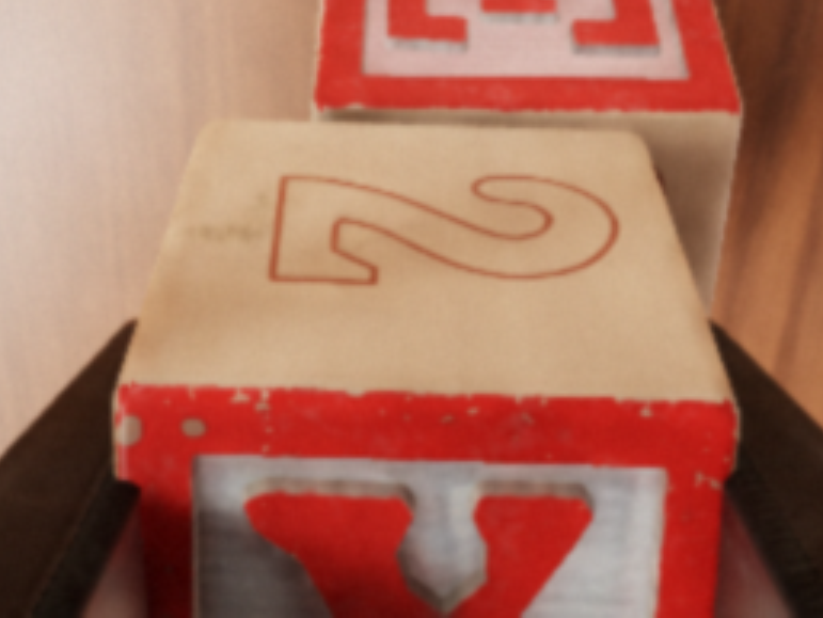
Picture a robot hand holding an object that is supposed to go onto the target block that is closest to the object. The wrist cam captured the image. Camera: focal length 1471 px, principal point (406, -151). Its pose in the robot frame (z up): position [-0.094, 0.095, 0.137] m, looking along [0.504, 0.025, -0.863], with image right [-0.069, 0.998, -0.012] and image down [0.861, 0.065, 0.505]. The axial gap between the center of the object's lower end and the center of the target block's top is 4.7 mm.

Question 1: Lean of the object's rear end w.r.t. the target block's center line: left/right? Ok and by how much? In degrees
right, 1°
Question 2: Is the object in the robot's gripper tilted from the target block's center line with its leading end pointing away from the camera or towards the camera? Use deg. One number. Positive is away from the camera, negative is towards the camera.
16
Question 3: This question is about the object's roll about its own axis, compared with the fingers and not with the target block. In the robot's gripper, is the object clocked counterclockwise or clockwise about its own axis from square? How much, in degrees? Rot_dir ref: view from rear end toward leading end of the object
clockwise, 1°
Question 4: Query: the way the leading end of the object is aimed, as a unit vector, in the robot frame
[0.28, 0.01, -0.96]
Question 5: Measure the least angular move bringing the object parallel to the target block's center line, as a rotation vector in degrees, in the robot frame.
[-1, 16, 0]
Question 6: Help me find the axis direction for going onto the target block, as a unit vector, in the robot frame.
[0.00, 0.00, -1.00]
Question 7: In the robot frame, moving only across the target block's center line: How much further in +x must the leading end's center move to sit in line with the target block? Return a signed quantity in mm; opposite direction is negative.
-0.4
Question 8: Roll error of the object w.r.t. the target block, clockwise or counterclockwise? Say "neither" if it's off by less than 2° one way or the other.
neither
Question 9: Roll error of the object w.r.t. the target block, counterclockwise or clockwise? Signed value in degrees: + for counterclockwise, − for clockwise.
-1
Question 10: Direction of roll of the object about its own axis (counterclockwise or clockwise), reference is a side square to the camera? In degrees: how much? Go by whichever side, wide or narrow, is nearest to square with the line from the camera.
clockwise, 2°
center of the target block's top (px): (518, 270)
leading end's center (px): (415, 319)
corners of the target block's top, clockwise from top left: (309, 105), (748, 111), (700, 413), (319, 408)
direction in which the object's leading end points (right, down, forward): [0.00, -0.25, 0.97]
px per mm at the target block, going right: 13.9
